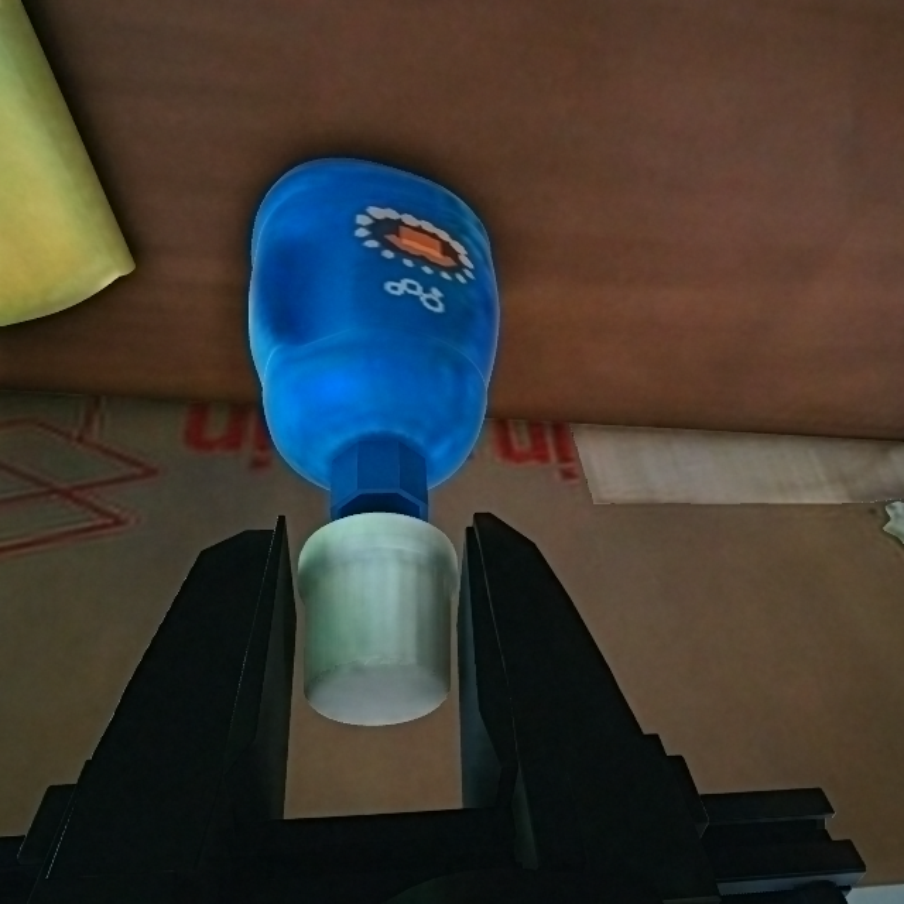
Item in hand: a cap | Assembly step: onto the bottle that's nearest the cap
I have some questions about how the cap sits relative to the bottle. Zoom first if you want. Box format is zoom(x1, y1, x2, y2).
zoom(100, 290, 640, 830)
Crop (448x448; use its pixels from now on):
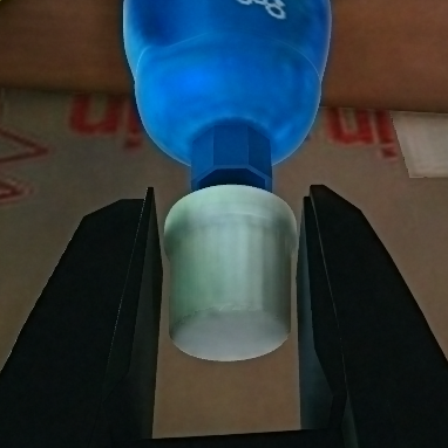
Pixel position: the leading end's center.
(231, 223)
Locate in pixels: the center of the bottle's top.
(232, 190)
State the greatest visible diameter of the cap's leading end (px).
130 px
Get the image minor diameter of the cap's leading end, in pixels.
77 px
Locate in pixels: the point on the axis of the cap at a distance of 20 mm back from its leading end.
(231, 316)
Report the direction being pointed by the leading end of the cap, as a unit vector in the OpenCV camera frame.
[-0.08, -0.70, 0.71]
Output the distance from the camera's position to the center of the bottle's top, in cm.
13.0 cm
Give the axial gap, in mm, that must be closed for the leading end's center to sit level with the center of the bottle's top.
18 mm
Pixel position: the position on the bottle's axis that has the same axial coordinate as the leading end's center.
(232, 255)
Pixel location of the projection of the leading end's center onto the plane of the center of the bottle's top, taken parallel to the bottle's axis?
(231, 156)
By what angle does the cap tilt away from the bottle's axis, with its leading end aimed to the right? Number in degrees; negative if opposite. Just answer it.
0
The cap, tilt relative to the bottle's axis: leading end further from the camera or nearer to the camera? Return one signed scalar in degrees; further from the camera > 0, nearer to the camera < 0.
3
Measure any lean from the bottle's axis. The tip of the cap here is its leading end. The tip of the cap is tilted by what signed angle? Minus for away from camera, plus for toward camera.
-3°
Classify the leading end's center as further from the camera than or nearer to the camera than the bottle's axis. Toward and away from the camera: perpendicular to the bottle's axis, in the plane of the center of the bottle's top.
nearer
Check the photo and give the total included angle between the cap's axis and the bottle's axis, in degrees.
3 degrees
